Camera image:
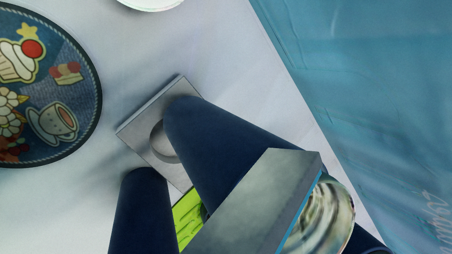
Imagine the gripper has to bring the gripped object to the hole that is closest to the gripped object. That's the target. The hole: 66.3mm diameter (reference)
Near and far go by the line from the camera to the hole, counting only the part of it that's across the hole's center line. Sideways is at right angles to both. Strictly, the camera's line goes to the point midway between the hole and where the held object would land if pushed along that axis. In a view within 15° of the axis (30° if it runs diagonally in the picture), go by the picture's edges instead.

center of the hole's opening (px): (176, 140)
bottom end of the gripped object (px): (189, 121)
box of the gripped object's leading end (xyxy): [162, 95, 213, 145]
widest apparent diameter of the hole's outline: 53 px
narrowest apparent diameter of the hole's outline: 48 px
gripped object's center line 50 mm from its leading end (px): (201, 132)
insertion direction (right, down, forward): [-0.31, -0.27, 0.91]
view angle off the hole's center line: 20°
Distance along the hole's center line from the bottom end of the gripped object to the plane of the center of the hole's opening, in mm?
Can't tell exactly at this size: about 5 to 37 mm. A closer look would settle it.
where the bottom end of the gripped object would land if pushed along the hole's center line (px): (187, 118)
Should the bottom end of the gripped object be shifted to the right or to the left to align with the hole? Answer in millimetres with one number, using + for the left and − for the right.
24.8
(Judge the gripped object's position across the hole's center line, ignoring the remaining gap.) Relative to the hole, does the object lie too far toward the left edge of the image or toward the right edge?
It lies too far toward the right edge.
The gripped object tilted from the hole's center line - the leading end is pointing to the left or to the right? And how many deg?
left, 4°
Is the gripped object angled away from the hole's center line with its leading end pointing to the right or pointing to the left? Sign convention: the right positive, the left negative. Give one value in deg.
-4
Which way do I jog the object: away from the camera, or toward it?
away
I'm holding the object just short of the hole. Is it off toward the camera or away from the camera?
It's off toward the camera.
